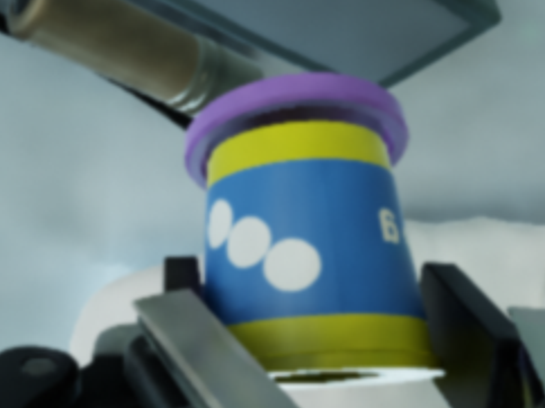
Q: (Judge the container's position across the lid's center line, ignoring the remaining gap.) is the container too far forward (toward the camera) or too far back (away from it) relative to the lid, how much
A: too far forward, 11 mm

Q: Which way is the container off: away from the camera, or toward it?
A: toward

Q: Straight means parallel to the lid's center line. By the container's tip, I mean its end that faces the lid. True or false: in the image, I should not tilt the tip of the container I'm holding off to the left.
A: False

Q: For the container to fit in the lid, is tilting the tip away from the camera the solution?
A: Yes
